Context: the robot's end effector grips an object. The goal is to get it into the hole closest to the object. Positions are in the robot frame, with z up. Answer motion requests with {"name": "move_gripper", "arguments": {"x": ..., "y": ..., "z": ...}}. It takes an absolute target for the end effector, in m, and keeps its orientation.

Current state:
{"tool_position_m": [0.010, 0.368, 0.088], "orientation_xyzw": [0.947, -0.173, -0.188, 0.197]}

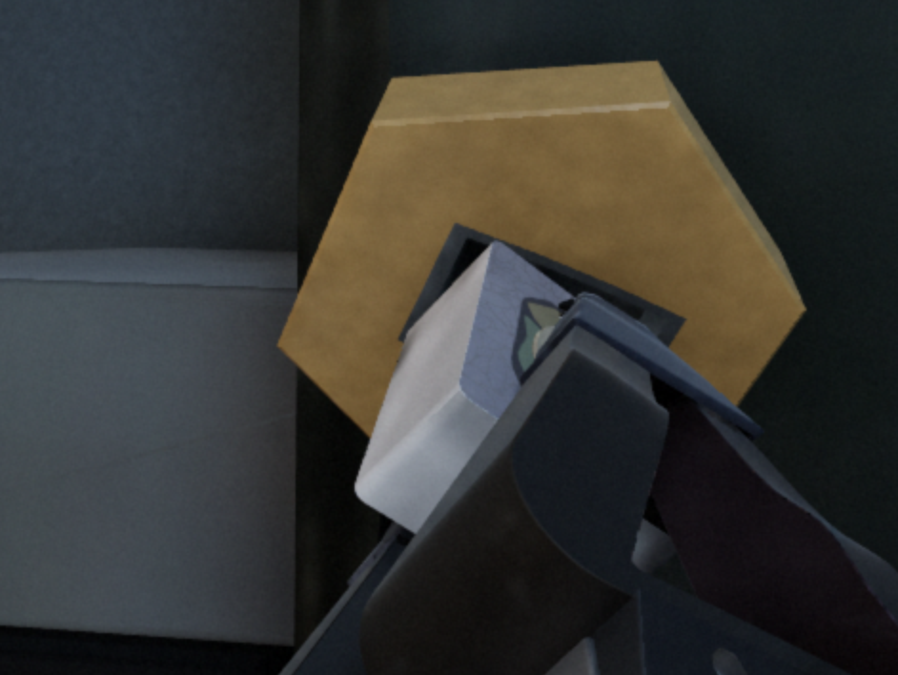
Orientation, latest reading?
[0.947, -0.173, -0.188, 0.197]
